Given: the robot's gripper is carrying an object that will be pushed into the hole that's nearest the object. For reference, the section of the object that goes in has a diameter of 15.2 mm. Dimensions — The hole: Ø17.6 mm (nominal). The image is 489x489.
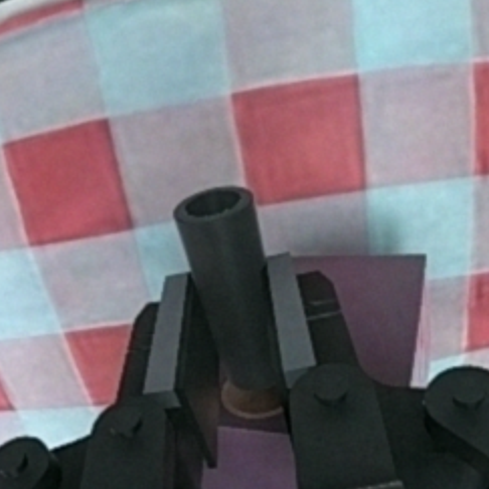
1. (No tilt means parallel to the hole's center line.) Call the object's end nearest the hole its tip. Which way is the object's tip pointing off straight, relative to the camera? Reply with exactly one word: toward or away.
away
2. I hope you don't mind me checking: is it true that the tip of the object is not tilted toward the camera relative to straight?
Yes
